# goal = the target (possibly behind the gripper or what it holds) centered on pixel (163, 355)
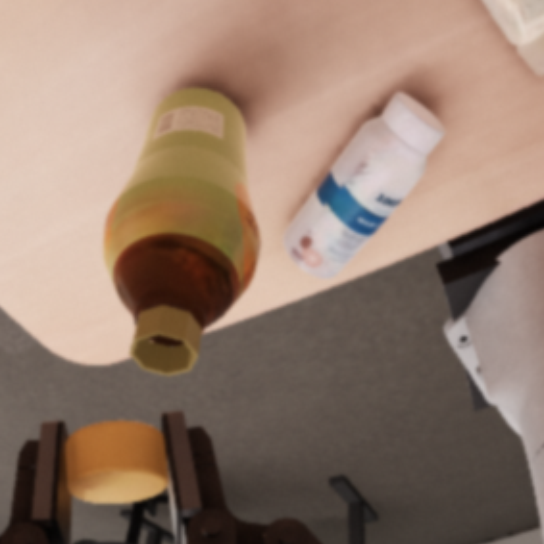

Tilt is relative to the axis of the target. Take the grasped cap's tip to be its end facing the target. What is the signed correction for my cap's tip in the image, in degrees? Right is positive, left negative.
15°

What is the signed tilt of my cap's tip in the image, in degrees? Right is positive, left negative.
-15°

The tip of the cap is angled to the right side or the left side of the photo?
It is angled to the left side.

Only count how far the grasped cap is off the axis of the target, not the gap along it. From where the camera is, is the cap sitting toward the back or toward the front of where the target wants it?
front

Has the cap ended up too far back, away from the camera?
No

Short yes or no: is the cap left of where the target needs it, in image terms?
Yes
